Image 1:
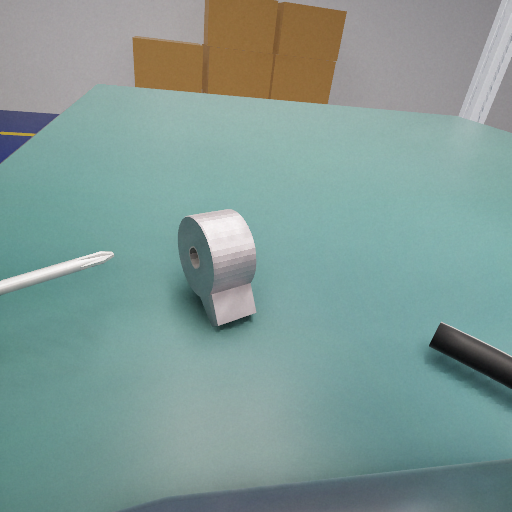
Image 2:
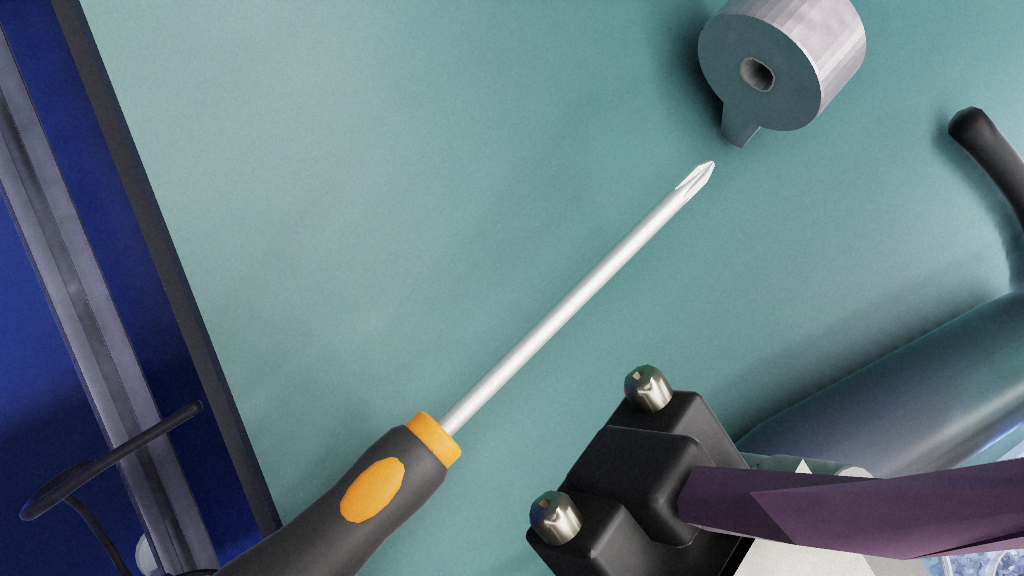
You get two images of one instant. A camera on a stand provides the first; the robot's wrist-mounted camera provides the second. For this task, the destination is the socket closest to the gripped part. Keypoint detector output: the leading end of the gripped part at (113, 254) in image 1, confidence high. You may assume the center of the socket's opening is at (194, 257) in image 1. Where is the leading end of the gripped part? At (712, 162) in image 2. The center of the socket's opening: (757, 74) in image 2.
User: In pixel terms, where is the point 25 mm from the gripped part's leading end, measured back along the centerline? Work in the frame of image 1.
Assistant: (30, 279)
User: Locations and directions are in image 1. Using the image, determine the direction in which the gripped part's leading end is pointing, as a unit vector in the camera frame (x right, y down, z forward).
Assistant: [0.83, -0.31, 0.46]
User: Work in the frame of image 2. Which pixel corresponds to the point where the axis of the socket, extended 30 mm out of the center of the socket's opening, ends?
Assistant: (680, 158)
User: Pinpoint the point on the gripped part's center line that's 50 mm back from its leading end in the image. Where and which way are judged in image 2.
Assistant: (548, 325)
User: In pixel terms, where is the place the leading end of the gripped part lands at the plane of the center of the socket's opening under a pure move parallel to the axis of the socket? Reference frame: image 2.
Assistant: (791, 74)
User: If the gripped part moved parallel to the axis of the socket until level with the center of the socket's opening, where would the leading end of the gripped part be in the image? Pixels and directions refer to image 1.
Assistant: (196, 237)
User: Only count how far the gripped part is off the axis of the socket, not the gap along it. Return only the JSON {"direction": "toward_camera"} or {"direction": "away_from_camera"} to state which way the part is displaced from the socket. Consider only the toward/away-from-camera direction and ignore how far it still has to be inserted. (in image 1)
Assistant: {"direction": "toward_camera"}
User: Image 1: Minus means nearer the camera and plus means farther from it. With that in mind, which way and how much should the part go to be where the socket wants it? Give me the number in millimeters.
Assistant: +6.3 mm
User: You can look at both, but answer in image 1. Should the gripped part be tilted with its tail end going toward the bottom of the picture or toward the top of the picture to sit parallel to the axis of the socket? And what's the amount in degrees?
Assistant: Up, 6°
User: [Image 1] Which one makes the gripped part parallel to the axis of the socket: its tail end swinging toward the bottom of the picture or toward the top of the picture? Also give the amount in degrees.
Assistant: Up, 6°
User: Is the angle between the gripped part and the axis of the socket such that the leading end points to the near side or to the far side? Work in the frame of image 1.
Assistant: Near side
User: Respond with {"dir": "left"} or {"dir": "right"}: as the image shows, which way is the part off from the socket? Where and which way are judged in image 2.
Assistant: {"dir": "right"}
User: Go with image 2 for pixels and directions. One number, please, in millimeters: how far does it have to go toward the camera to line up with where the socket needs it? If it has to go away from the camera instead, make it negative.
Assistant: -7.9 mm
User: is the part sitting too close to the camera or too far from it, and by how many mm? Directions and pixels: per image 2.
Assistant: too close to the camera, 7.9 mm
